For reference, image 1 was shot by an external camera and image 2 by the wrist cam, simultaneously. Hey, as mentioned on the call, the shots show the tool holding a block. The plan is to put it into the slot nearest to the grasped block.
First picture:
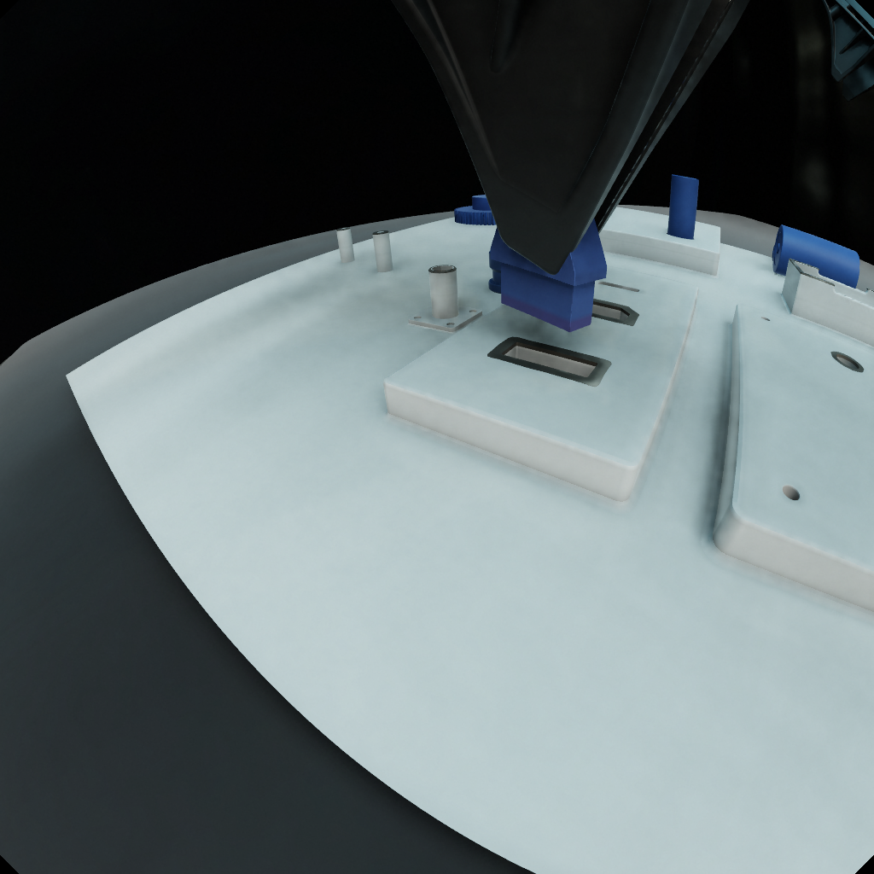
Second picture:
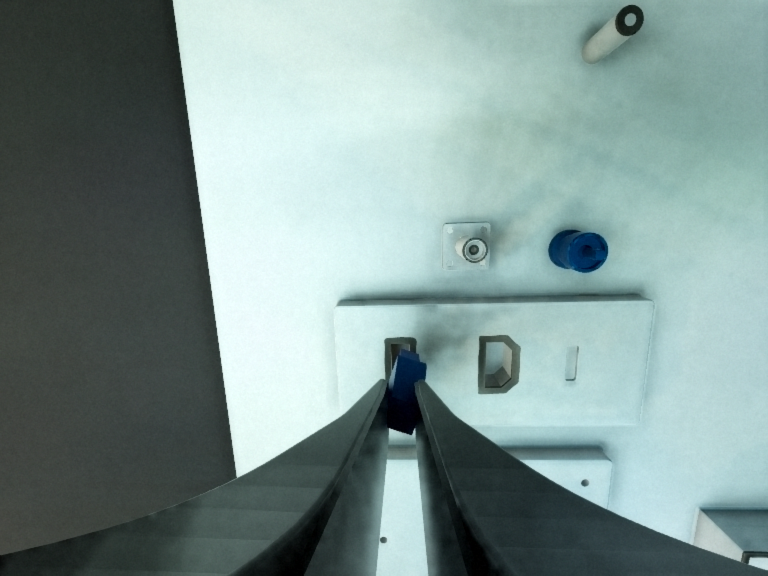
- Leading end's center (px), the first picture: (544, 313)
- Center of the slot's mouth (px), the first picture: (549, 358)
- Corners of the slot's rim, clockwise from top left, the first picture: (500, 354), (516, 341), (598, 363), (587, 378)
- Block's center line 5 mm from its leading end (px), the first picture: (545, 289)
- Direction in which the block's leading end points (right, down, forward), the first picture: [0.06, 0.78, 0.62]
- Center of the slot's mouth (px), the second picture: (400, 367)
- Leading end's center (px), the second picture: (402, 374)
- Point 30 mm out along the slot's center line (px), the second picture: (401, 410)
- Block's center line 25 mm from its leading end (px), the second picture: (401, 415)
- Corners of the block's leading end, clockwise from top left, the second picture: (401, 348), (419, 353), (403, 399), (385, 393)
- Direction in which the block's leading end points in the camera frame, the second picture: [0.06, -0.22, 0.97]
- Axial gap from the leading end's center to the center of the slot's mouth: 9.5 mm
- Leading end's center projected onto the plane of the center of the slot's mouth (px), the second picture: (401, 363)
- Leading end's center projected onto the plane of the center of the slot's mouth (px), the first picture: (542, 355)
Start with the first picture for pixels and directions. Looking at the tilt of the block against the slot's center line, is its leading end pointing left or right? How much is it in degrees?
Left, 0.8°
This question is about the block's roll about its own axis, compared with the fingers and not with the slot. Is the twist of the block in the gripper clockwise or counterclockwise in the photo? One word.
clockwise
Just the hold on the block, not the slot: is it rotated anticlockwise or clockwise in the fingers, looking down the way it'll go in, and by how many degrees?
Clockwise, 18.7°
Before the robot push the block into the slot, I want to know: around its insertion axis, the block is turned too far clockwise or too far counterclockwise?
Too far clockwise
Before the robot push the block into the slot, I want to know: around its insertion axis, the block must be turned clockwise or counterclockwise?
Counterclockwise
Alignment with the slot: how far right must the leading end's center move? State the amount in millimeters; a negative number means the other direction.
1.6
